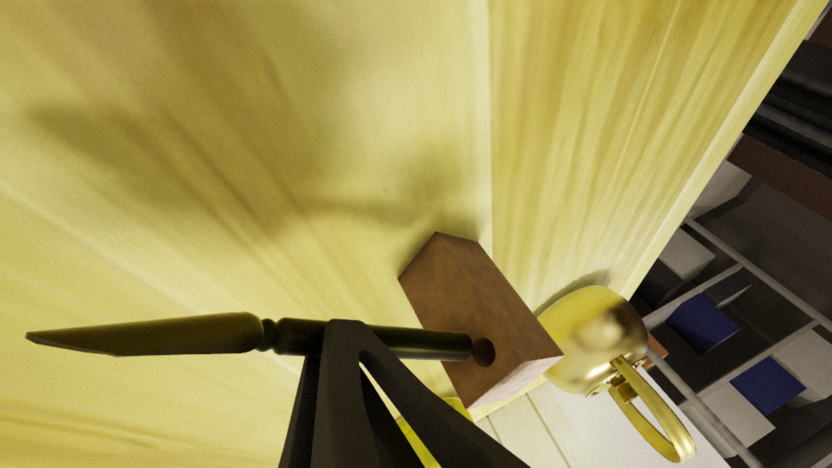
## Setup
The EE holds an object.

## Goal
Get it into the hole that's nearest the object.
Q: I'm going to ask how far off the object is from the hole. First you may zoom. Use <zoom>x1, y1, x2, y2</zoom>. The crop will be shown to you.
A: <zoom>400, 280, 540, 420</zoom>
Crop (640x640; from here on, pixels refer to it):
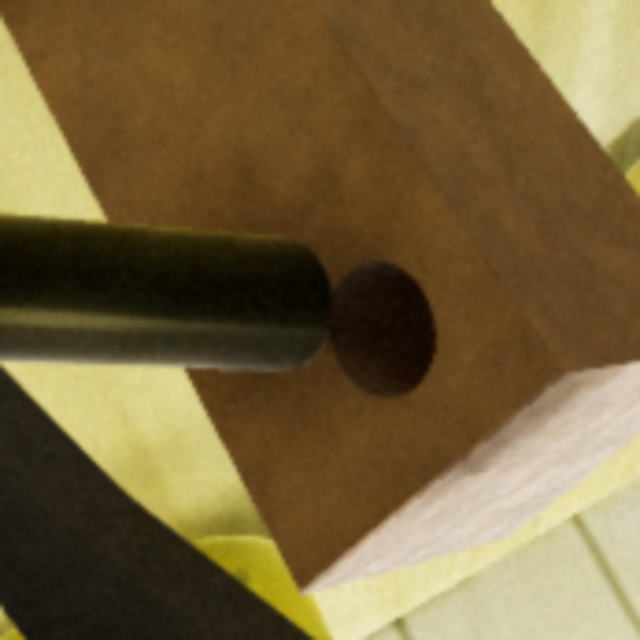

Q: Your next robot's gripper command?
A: Tilt the object's tail end 4° down in the image, pivoting on its leading end. Shift the object 3.5 mm down in the image and 3.7 mm closer to the camera. Then guide it straight in.
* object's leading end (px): (285, 303)
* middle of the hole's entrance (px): (380, 328)
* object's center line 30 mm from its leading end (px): (85, 296)

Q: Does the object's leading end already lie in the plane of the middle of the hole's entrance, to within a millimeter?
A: no
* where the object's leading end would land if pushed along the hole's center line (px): (348, 297)
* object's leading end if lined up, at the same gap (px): (318, 335)
